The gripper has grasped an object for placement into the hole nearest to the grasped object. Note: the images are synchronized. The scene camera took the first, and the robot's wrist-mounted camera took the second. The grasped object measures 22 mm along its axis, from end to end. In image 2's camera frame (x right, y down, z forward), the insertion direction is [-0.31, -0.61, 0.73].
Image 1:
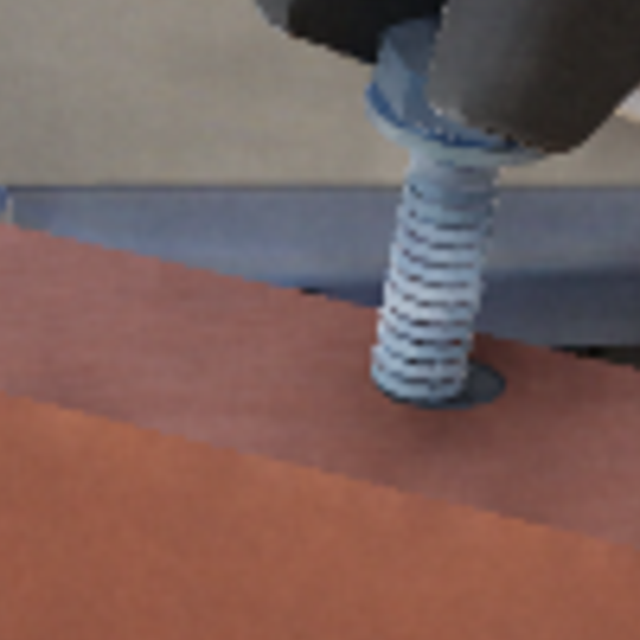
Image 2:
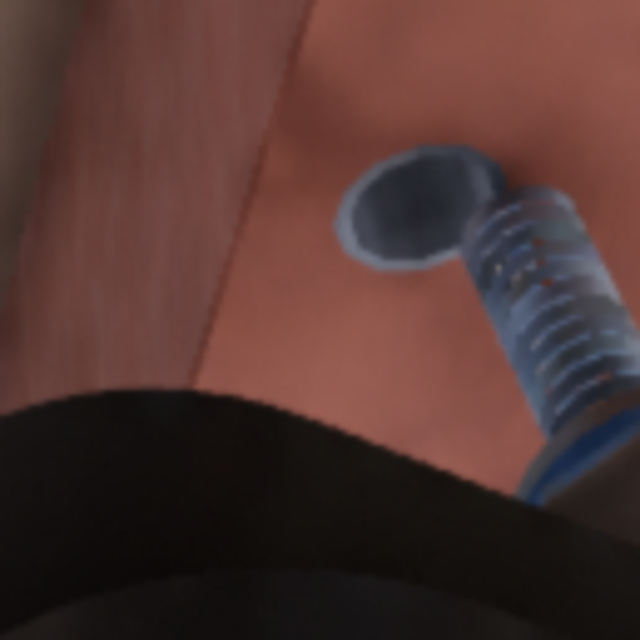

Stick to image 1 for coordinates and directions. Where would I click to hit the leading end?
[417, 376]
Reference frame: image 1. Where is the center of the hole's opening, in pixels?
[440, 382]
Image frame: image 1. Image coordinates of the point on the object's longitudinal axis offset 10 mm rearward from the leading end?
[444, 228]
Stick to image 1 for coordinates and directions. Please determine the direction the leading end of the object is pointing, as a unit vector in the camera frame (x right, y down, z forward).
[-0.20, 0.91, 0.37]
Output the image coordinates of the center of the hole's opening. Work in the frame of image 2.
[422, 208]
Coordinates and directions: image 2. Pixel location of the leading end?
[519, 235]
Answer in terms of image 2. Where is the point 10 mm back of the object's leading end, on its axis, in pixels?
[589, 379]
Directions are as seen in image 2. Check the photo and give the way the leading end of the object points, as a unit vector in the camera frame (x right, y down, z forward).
[-0.36, -0.50, 0.79]
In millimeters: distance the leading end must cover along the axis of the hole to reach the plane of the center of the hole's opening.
2.1 mm
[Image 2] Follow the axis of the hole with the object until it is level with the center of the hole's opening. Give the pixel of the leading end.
[507, 202]
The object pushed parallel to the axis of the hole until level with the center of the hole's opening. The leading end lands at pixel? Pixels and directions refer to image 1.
[416, 407]
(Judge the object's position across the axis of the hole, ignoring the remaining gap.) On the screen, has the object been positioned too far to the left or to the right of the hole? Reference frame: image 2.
It has been positioned too far to the right.
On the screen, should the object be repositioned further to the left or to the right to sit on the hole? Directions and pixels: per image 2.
It should be repositioned further to the left.
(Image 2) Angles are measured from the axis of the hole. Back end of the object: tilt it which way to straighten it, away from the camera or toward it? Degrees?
Away from the camera, 6°
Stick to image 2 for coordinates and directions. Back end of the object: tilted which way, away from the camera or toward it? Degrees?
Toward the camera, 6°
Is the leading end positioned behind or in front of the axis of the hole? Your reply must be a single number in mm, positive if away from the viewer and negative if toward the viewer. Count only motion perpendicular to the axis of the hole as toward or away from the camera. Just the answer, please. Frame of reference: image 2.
1.6
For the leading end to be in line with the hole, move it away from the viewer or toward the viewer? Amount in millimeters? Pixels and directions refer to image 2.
1.6 mm toward
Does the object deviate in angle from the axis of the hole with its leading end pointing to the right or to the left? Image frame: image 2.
left
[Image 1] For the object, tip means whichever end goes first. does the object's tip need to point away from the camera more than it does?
no
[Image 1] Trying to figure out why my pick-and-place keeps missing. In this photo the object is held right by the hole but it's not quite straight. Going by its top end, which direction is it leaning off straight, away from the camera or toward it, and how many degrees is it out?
Toward the camera, 4°
